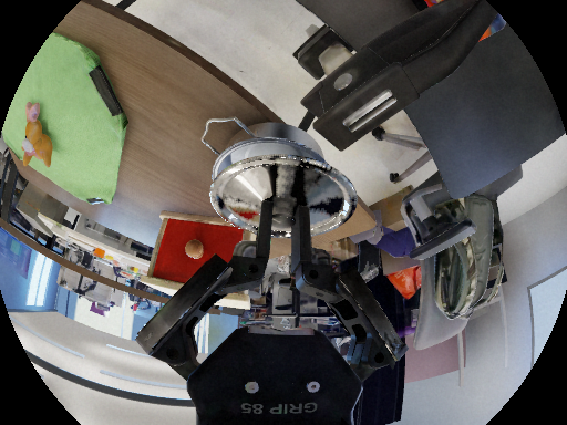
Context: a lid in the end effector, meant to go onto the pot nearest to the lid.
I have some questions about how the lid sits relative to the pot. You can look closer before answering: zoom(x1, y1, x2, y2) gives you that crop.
zoom(140, 0, 440, 300)
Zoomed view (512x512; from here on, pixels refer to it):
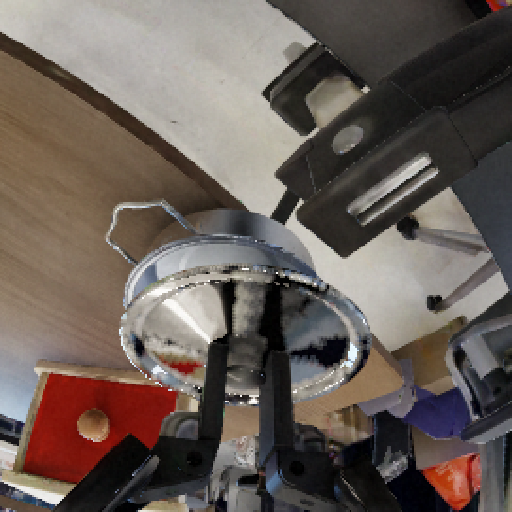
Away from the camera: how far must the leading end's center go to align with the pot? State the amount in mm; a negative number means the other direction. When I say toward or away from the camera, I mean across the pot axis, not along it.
14
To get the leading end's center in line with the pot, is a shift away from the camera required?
Yes
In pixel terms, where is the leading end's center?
(245, 350)
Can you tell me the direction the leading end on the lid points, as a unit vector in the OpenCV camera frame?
[0.05, -0.87, 0.50]
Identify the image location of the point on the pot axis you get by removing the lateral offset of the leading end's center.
(220, 367)
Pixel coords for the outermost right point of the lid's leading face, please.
(348, 358)
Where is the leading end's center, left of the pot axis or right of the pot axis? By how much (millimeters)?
10 mm right
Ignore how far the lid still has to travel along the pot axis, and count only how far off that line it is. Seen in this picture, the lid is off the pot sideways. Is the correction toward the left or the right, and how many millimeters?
Toward the left, 10 mm
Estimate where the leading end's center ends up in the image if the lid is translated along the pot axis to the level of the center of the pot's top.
(247, 300)
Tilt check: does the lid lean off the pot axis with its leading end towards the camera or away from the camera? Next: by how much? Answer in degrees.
1.6° towards
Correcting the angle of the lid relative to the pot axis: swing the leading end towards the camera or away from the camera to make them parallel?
Away
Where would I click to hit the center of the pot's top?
(225, 318)
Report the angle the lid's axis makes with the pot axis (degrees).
1.6
